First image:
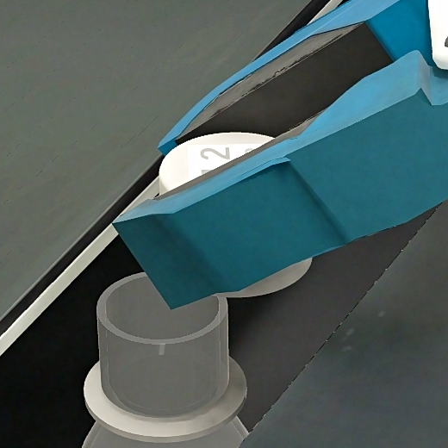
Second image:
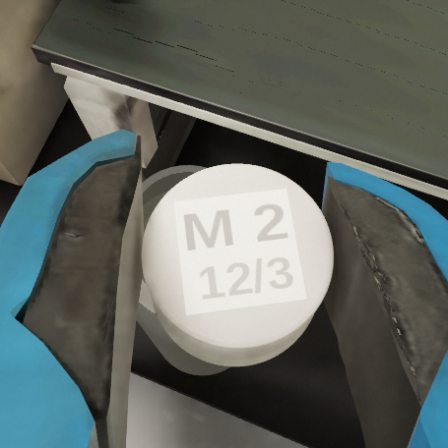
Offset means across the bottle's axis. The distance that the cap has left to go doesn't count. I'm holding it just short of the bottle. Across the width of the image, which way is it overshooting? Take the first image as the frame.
To the right.
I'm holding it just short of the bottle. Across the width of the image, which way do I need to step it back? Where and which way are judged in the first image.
To the left.
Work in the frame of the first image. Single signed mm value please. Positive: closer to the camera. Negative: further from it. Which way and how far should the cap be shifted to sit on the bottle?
10.4
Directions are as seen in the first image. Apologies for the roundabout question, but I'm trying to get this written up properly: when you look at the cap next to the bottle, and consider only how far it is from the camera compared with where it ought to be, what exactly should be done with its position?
Move it closer to the camera
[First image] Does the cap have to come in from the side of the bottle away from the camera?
Yes
